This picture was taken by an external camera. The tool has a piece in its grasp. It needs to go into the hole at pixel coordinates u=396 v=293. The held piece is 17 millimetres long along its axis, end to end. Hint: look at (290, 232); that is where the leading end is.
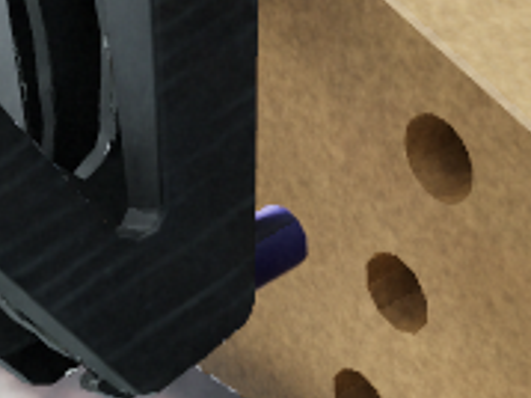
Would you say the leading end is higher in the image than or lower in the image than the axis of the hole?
Higher

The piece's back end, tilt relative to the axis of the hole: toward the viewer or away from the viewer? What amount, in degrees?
1° away

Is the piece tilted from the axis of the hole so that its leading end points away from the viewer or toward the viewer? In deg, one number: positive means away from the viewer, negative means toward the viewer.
-1

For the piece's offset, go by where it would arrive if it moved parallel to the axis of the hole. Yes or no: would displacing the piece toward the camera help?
No

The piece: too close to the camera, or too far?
Too close
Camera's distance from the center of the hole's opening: 14.4 cm
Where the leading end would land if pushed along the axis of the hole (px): (359, 194)
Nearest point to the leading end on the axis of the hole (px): (329, 332)
